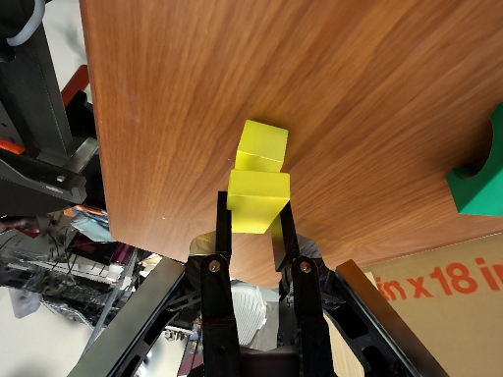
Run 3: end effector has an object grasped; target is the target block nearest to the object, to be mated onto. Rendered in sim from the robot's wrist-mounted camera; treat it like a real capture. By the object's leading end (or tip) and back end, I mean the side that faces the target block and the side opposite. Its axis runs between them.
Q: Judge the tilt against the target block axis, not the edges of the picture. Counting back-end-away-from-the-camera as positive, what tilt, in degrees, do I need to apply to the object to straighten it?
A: -8 degrees
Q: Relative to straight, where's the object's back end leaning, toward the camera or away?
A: It's leaning away from the camera.
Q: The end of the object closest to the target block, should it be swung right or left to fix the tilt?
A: It should be swung right.
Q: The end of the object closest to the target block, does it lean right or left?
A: It leans left.
